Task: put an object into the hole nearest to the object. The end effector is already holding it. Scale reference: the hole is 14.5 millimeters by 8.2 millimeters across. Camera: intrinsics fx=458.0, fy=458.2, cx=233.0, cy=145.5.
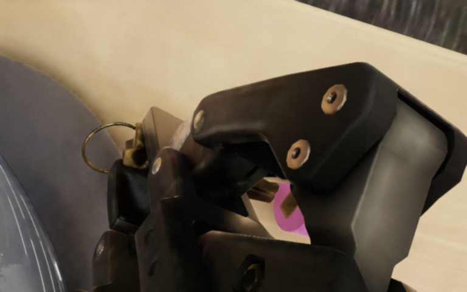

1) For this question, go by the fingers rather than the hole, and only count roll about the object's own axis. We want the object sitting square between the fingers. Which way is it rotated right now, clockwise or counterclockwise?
Right now it's rotated clockwise, by 5°.
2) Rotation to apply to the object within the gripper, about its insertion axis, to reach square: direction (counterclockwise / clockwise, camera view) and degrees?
counterclockwise, 5°
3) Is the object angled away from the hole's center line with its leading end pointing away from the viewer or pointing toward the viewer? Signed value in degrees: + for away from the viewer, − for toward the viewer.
-1
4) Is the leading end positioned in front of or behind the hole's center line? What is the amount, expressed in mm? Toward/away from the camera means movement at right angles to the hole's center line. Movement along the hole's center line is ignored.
2 mm behind
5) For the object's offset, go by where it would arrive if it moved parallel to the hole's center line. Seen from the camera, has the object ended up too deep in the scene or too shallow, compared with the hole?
Too deep
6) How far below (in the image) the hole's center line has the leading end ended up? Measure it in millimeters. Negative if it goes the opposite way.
0
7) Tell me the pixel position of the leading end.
(274, 191)
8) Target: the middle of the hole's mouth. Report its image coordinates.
(293, 198)
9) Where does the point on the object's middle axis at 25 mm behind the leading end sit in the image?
(224, 175)
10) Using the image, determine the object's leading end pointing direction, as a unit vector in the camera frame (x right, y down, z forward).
[0.83, 0.31, 0.46]
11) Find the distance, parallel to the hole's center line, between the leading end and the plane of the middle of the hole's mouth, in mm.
9 mm
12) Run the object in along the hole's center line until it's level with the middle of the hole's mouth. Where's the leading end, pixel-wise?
(290, 197)
